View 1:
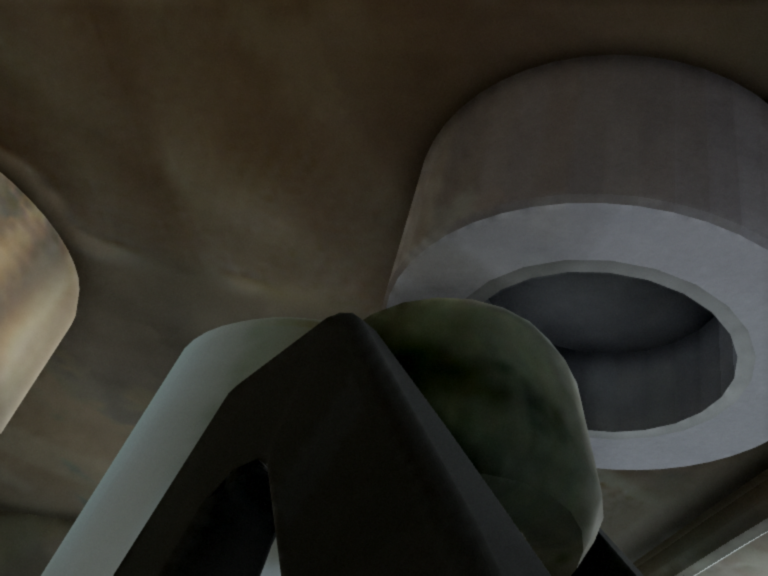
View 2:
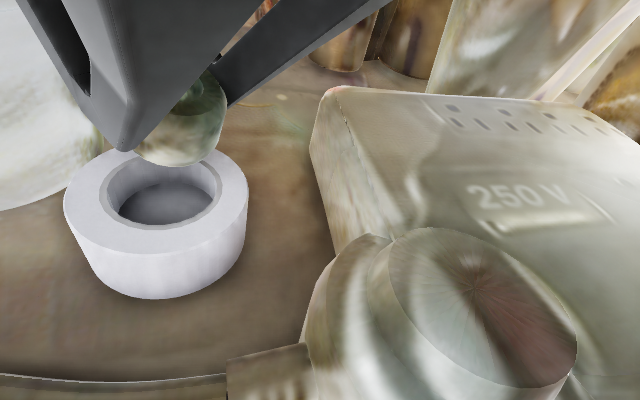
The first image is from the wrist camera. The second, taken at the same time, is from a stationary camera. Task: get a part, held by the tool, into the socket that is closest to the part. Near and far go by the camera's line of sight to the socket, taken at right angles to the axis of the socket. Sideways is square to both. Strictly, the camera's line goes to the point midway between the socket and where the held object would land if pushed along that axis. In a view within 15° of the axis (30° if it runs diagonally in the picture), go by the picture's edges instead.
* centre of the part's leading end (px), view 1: (440, 388)
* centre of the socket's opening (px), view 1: (593, 360)
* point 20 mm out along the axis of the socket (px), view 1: (577, 562)
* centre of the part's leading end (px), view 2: (171, 133)
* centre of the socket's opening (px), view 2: (164, 186)
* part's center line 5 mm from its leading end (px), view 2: (172, 120)
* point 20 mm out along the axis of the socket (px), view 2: (152, 117)
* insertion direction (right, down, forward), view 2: [-0.22, 0.69, 0.69]
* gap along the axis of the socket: 6.7 mm
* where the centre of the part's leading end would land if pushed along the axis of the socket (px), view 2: (173, 153)
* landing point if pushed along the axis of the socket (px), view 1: (453, 331)

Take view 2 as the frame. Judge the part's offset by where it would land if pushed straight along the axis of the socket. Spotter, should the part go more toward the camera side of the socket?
Yes

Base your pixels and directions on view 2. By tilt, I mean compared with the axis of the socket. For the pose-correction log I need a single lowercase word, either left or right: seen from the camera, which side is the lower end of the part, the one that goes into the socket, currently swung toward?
left

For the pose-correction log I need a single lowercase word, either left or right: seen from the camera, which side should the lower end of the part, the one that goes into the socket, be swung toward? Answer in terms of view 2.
right

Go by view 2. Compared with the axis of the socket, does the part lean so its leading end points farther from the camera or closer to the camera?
farther

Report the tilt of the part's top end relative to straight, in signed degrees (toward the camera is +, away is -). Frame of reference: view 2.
+14.0°

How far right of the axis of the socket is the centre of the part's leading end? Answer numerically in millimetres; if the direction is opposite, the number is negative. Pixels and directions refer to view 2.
3.3

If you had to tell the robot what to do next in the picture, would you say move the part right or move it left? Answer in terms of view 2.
I'd say move it left.
